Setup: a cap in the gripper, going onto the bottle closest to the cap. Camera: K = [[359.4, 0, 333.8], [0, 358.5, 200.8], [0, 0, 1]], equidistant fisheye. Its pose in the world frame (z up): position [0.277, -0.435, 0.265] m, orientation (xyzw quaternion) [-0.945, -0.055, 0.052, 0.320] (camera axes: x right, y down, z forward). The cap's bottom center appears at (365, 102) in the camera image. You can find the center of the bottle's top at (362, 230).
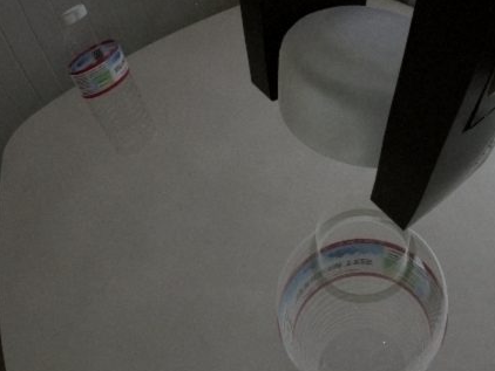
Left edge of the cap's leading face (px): (279, 94)
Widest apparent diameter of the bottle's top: 95 px
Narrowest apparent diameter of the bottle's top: 79 px
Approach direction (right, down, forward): [0.06, 0.61, 0.79]
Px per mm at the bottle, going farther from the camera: 3.6
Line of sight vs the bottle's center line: 33 degrees
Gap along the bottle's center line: 35.2 mm
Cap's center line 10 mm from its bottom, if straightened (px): (365, 49)
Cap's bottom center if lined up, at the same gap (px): (362, 110)
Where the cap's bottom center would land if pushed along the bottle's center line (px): (365, 223)
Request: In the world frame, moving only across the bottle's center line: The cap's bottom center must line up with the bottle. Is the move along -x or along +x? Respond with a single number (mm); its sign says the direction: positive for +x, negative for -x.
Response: -0.5
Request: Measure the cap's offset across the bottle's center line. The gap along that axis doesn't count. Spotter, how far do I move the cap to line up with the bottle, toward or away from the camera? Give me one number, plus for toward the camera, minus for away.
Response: +2.0 mm
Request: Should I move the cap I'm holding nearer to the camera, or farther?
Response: I should move it nearer.
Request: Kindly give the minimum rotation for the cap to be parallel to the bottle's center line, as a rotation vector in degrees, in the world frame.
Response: [-3, -10, 0]
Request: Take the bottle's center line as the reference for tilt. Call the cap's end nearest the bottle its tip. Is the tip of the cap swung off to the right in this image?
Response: No.
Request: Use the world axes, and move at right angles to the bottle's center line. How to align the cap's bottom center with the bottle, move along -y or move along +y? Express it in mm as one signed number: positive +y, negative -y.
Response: -2.1
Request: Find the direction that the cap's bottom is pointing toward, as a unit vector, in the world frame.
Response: [-0.17, 0.05, -0.98]
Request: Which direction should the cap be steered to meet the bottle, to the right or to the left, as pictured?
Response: It should be steered to the left.
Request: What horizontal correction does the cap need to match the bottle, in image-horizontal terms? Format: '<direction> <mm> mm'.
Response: left 0.6 mm
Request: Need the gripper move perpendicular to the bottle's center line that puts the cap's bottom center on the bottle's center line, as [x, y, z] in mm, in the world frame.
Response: [-0.5, -2.1, 0.0]
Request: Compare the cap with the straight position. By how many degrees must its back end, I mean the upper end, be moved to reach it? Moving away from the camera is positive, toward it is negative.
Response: +4°
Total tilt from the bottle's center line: 10 degrees
